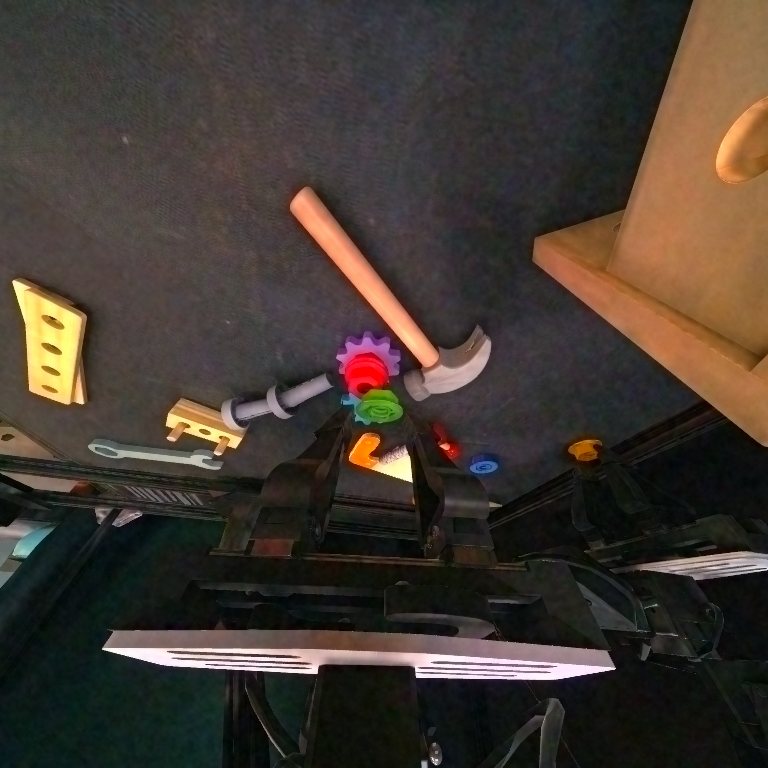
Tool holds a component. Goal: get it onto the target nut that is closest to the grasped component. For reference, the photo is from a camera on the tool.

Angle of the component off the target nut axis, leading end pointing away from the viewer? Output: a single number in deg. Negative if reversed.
-11
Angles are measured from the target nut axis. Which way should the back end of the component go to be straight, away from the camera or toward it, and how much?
Toward the camera, 11 degrees.
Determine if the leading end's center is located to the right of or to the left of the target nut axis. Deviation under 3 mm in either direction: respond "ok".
Right
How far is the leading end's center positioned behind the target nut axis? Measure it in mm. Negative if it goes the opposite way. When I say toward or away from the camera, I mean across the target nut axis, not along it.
4.0
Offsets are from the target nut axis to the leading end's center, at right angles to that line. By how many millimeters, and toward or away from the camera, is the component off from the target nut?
4.0 mm away from the camera.
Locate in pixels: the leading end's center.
(380, 397)
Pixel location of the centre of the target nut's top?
(365, 388)
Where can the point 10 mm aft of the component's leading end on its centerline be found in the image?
(379, 409)
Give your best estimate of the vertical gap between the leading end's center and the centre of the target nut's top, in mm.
4.1 mm
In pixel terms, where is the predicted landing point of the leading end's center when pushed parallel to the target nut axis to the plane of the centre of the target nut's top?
(380, 393)
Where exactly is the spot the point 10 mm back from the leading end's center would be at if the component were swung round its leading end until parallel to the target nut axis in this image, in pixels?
(379, 408)
